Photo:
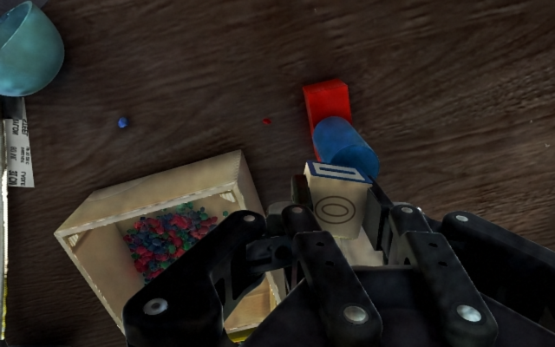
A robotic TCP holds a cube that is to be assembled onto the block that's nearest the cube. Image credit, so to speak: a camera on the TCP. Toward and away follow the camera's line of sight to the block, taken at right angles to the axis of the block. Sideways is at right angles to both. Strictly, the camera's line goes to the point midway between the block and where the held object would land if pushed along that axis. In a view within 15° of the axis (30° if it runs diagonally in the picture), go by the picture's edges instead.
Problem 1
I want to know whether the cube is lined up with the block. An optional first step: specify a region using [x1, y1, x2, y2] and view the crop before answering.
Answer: [220, 100, 420, 300]
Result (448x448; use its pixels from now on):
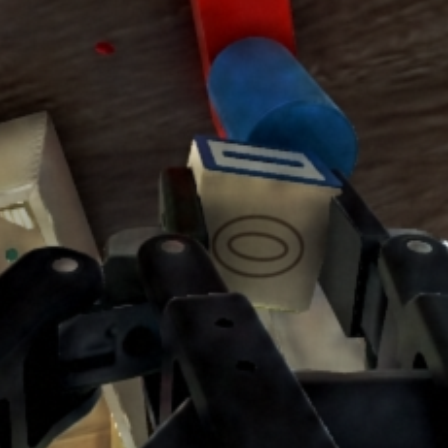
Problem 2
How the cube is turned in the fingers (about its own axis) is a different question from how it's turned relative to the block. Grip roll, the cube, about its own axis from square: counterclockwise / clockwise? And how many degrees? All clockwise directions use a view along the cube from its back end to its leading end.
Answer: 9° clockwise
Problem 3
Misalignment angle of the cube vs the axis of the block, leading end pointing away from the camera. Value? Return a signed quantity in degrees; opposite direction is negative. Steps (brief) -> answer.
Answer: If it were straight, the cube would be seen about 30° from end-on
It's seen about 22° from end-on
Its back end leans 30 - 22 = 8° towards the camera, so its leading end points away from the camera
=> 8
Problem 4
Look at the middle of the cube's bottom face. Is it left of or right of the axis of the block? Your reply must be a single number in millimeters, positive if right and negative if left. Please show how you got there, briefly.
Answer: Leading end at (239, 200), block at (300, 157)
Gap along the axis ≈ 4.4 mm
Pushed straight on, it lands at (236, 192)
Its miss has a component of 72.9 px left
Scale that way ≈ 4.03 px/mm
Offset = 72.9 / 4.03 = 18.1 mm
=> -18.1
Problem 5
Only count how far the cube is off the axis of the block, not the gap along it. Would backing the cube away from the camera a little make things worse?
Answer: Yes
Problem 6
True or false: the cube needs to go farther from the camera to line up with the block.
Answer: False
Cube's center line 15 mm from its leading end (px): (249, 223)
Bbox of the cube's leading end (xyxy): [169, 131, 312, 265]
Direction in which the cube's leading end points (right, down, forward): [-0.02, -0.30, 0.95]
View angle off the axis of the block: 29°
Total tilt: 8°
